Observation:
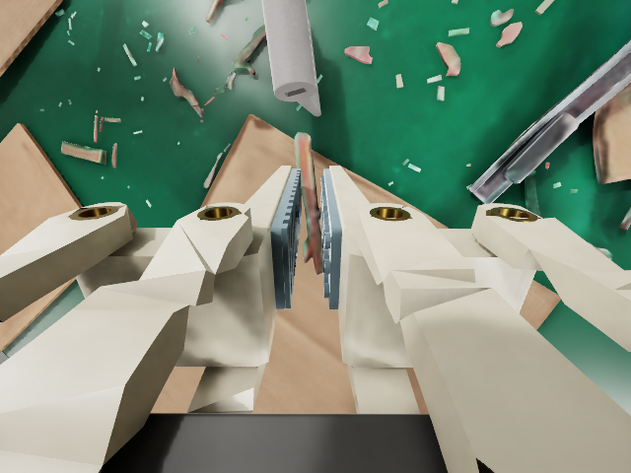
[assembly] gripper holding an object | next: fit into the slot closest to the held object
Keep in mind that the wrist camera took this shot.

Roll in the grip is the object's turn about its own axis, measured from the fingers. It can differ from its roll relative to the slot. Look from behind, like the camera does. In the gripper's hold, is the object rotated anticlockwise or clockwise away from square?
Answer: It's rotated anticlockwise by 10 degrees.
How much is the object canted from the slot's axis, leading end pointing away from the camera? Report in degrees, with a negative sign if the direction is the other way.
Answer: 15
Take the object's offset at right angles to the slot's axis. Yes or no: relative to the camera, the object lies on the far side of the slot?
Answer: No
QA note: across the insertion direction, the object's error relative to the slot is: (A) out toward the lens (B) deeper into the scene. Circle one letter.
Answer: A
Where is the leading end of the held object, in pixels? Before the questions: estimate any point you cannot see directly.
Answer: (301, 132)
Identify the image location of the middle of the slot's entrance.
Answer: (295, 92)
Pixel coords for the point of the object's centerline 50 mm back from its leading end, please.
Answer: (316, 253)
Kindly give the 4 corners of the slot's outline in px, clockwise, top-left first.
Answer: (284, 93), (303, 87), (306, 91), (287, 97)
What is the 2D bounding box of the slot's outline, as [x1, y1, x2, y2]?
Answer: [284, 87, 306, 97]
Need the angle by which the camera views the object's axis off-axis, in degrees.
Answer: 58°
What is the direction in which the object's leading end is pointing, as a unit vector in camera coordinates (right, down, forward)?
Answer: [-0.12, -0.97, 0.20]
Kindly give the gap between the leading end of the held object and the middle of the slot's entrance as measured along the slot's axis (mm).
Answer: 18 mm
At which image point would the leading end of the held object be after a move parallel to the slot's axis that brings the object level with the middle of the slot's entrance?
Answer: (295, 88)
